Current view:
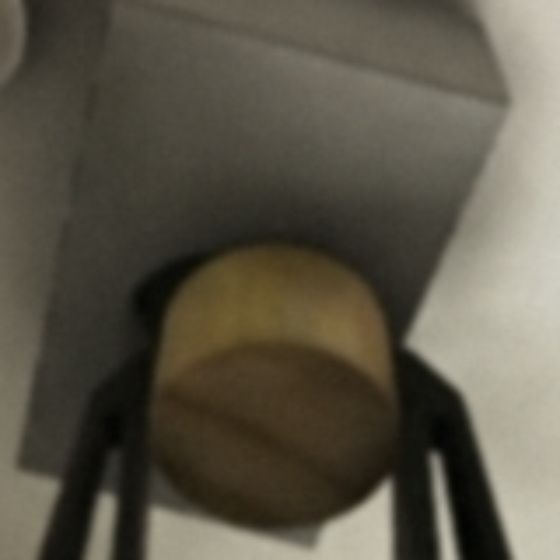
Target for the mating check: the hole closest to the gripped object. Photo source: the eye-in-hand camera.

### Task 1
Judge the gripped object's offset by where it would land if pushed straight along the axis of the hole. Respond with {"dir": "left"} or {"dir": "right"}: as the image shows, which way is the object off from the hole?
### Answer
{"dir": "right"}
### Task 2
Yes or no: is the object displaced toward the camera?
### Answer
Yes
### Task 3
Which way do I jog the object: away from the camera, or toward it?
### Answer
away
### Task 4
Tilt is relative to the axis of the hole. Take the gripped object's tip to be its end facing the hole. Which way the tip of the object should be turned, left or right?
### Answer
It should be turned to the right.
